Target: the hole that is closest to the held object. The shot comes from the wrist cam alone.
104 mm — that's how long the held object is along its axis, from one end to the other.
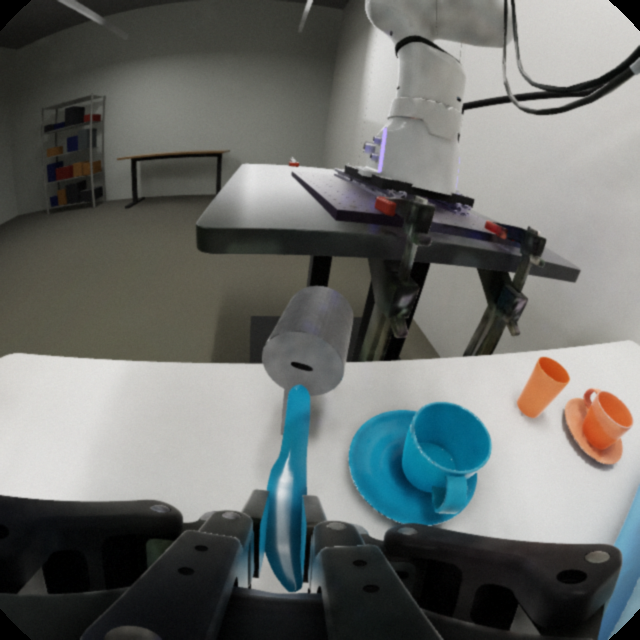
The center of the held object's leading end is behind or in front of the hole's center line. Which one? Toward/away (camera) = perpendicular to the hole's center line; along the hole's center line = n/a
Behind

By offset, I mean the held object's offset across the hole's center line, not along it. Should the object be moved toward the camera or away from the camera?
toward the camera

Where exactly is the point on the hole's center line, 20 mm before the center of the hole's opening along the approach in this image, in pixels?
(292, 391)

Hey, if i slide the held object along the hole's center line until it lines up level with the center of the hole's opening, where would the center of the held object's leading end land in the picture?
(304, 372)

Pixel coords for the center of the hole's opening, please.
(301, 366)

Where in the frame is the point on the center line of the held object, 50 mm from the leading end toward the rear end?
(292, 466)

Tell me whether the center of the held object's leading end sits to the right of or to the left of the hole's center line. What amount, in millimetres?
Right, 3 mm

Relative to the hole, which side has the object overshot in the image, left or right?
Right

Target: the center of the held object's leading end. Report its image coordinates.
(300, 385)

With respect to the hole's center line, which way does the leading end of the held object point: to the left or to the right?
Left

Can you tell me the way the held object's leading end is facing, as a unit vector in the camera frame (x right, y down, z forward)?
[0.02, -0.54, 0.84]

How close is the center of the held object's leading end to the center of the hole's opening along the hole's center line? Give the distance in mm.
11 mm
